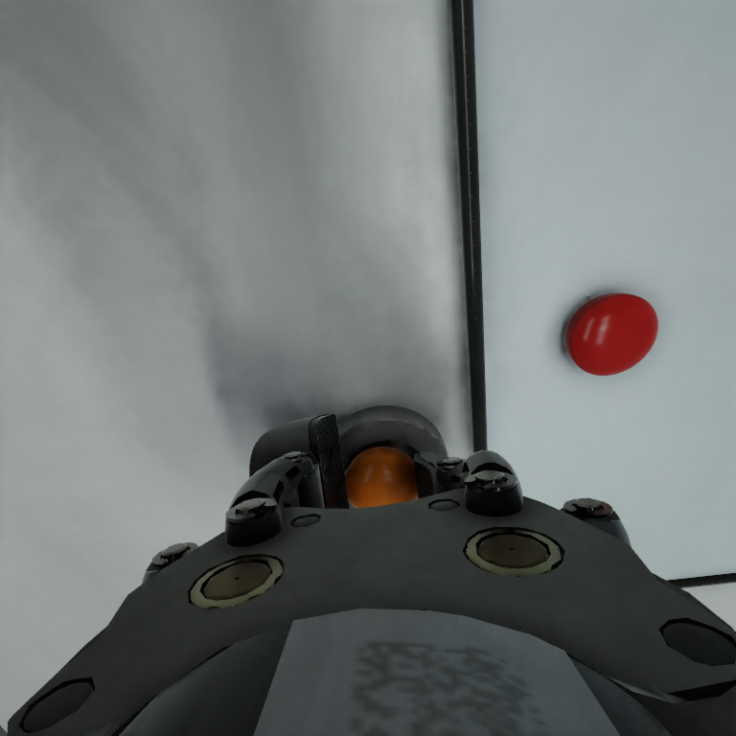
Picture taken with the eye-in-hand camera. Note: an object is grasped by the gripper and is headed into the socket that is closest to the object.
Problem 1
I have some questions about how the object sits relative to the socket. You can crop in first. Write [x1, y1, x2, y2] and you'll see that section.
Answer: [260, 360, 450, 550]
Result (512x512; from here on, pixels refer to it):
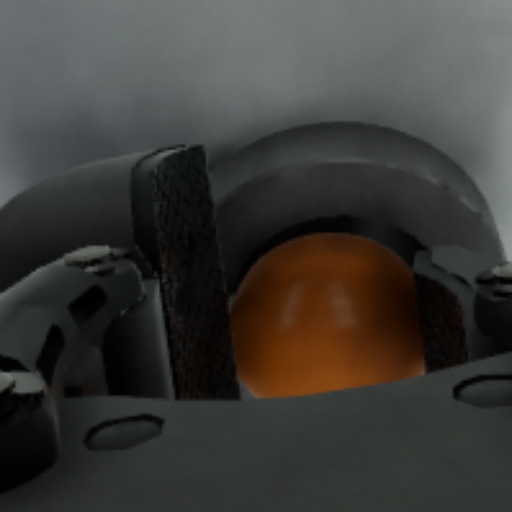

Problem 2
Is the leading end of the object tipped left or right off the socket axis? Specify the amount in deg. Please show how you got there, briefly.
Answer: Leading end at (329, 312)
10 mm back along its center line: (333, 358)
If it were straight, that would be at (332, 359)
The difference has a component of 0.4 px right
At about 7.06 px/mm, that's 0.4 / 7.06 = 0.1 mm
Its back end leans asin(0.1 / 10) = 1° that way, so its leading end points left
Answer: left, 1 degree

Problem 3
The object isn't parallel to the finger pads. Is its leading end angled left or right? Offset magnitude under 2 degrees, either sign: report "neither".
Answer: neither

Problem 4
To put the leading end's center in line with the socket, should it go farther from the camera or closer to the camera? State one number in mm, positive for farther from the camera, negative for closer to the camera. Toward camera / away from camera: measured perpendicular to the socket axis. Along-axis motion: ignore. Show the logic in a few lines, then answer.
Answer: Leading end at (329, 312), socket at (339, 308)
Gap along the axis ≈ 2.5 mm
Pushed straight in, it lands at (328, 301)
Its miss has a component of 8.3 px closer to the camera
Scale that way ≈ 5.27 px/mm
Offset = 8.3 / 5.27 = 1.6 mm
Answer: +1.6

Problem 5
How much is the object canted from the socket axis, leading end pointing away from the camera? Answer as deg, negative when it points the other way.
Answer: +1

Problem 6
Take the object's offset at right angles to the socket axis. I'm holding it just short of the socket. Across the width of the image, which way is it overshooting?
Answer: To the left.

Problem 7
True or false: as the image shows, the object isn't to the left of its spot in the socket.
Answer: False
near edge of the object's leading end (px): (322, 230)
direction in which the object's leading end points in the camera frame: [-0.02, -0.39, 0.92]
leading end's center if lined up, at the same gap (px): (340, 319)
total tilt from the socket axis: 1 degree
